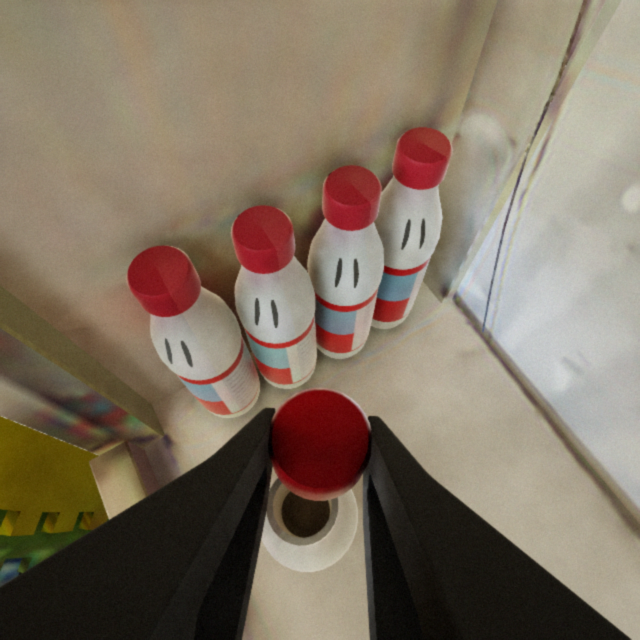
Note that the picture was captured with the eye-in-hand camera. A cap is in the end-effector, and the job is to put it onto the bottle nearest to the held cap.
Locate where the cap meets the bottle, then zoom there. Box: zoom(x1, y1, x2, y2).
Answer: zoom(150, 350, 420, 620)
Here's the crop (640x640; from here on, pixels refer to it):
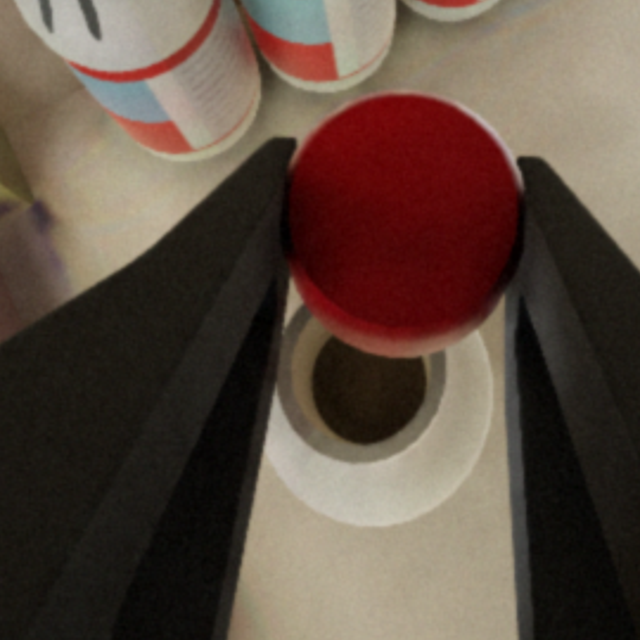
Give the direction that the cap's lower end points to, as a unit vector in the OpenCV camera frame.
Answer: [-0.02, 0.45, 0.89]
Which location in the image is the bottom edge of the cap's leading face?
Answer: (401, 358)
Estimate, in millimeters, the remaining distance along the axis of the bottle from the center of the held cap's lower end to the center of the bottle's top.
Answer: Hard to tell when looking along the axis: probably 18 to 33 mm. A look from the side would settle it.
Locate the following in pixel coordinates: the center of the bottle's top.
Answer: (361, 367)
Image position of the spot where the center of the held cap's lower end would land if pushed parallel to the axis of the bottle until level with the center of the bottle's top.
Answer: (402, 265)
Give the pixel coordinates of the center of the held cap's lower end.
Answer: (401, 234)
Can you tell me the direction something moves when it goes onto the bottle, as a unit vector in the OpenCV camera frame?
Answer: [0.00, 0.45, 0.89]
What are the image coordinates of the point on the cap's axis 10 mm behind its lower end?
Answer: (402, 215)
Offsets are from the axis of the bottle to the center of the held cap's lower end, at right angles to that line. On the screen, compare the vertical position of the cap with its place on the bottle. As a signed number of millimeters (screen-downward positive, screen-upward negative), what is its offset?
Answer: -12.0 mm
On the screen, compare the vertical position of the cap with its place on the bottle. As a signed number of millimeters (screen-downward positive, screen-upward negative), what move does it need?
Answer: +12.0 mm
